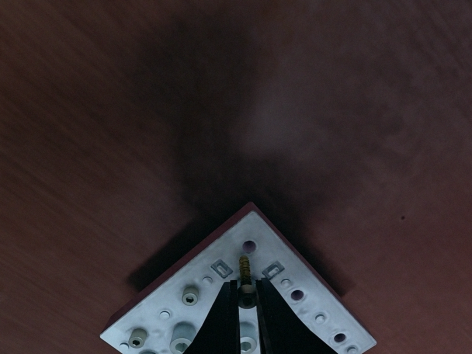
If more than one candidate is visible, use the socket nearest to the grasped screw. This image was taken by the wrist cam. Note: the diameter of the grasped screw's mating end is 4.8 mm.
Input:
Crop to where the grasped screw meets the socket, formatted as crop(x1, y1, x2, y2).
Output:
crop(200, 230, 300, 330)
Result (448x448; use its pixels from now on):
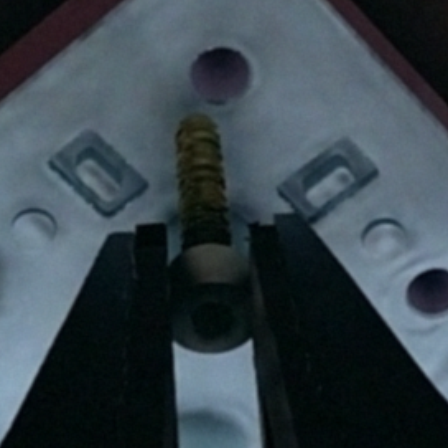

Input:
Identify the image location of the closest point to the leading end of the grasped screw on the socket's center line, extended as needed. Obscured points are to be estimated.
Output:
x=221, y=86

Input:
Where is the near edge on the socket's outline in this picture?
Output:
x=216, y=49

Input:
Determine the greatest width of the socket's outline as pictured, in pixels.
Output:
60

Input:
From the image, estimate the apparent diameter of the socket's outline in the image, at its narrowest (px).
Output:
52

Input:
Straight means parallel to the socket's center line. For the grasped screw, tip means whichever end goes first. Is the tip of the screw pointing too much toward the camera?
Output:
Yes

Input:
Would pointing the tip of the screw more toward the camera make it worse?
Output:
Yes

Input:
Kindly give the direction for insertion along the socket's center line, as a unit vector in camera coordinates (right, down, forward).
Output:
[-0.03, -0.27, 0.96]

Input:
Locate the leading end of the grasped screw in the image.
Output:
x=196, y=126

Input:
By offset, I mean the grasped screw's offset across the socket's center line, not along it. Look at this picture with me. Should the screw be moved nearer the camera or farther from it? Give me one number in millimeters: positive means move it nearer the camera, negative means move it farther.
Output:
+4.5 mm

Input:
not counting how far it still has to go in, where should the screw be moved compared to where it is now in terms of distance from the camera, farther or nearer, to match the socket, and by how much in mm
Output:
nearer, 4.5 mm

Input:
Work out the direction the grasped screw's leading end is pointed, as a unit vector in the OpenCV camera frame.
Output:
[-0.02, -0.33, 0.94]

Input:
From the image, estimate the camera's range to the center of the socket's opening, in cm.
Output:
11.5 cm

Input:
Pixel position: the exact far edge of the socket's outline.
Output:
x=223, y=102

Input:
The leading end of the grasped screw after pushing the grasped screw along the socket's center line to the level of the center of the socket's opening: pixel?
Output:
x=195, y=115
